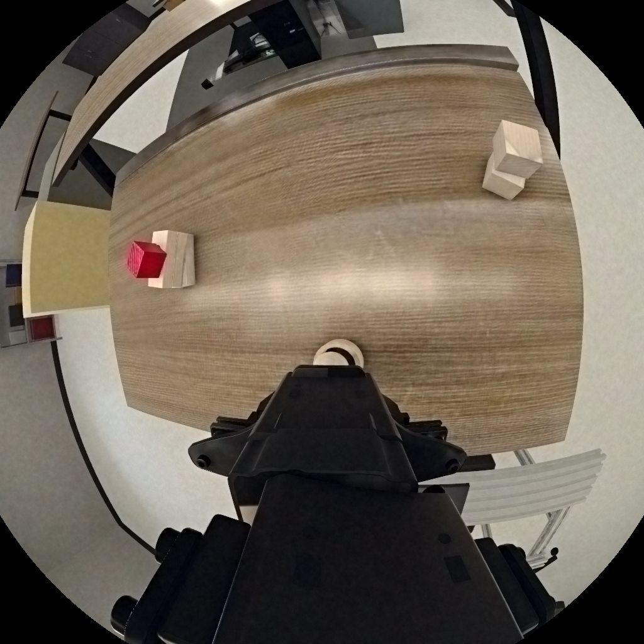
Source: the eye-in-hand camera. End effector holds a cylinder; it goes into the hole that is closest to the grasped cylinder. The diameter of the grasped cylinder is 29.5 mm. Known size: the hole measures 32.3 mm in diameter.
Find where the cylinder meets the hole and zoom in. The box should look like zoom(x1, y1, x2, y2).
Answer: zoom(280, 320, 380, 420)
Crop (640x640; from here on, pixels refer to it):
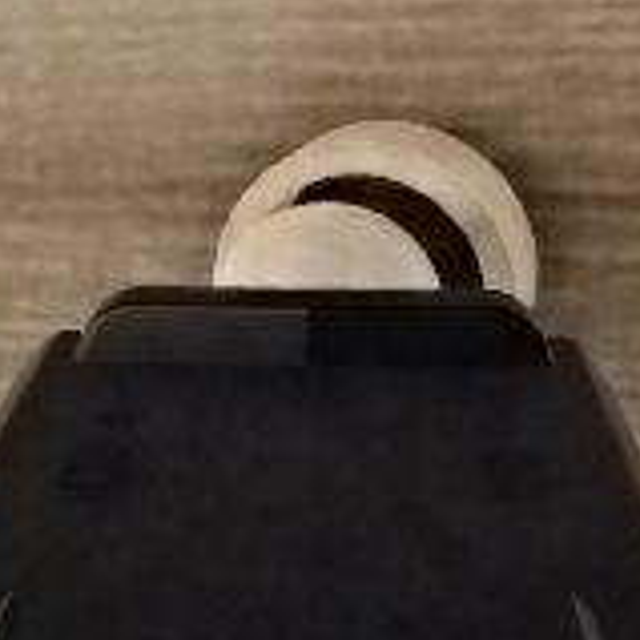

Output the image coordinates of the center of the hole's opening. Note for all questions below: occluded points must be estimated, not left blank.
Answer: (362, 296)

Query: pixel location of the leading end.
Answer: (326, 315)

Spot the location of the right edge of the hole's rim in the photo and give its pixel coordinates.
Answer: (486, 306)

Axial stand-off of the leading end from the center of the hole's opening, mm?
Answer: 7.2 mm

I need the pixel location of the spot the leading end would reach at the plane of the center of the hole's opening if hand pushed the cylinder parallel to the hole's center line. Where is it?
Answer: (342, 299)

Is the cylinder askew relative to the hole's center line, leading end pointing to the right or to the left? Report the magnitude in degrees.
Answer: 15.6° left

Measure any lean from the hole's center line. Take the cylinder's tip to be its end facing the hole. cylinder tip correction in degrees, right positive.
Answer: 15.6
